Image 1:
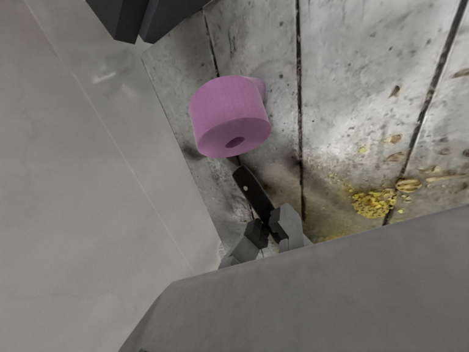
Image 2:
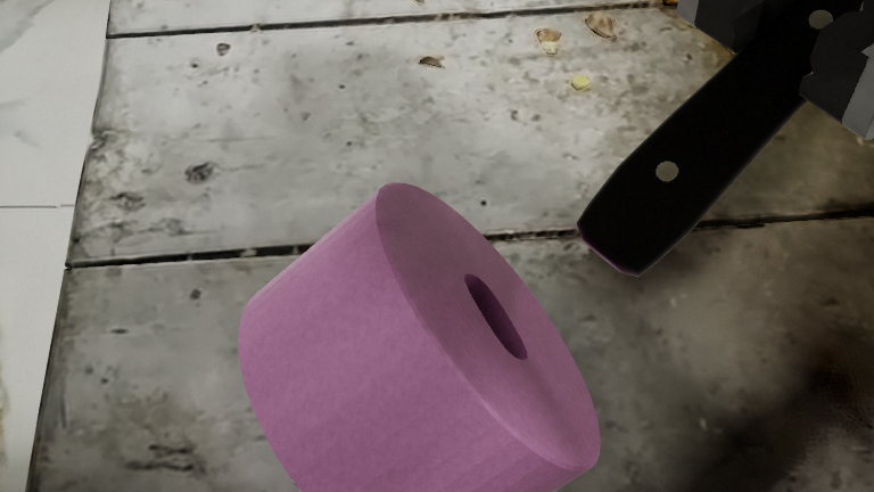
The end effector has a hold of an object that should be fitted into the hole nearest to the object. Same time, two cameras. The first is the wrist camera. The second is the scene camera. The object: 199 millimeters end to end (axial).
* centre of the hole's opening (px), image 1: (234, 142)
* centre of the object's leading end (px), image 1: (237, 168)
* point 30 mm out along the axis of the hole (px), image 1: (242, 172)
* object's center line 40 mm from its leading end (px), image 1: (262, 206)
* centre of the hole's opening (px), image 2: (495, 315)
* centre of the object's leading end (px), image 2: (597, 254)
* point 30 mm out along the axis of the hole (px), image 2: (613, 229)
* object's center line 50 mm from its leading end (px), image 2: (784, 71)
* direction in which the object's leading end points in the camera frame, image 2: [-0.71, 0.70, 0.03]
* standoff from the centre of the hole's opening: 25.1 mm
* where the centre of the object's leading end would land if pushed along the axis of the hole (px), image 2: (498, 327)
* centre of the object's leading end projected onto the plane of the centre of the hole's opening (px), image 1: (230, 143)
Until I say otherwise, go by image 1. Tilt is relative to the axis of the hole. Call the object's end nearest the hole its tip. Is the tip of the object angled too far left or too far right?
Too far left
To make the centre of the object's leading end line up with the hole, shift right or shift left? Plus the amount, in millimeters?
right, 3.9 mm
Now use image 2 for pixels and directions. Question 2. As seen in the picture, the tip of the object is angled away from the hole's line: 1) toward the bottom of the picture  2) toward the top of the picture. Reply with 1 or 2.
1
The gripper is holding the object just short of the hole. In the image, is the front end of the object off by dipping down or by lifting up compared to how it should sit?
down
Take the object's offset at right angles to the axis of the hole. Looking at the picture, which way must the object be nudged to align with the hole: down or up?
Up
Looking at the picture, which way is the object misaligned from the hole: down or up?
Down
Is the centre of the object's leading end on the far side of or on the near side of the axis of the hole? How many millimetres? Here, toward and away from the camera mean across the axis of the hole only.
near side, 3.3 mm
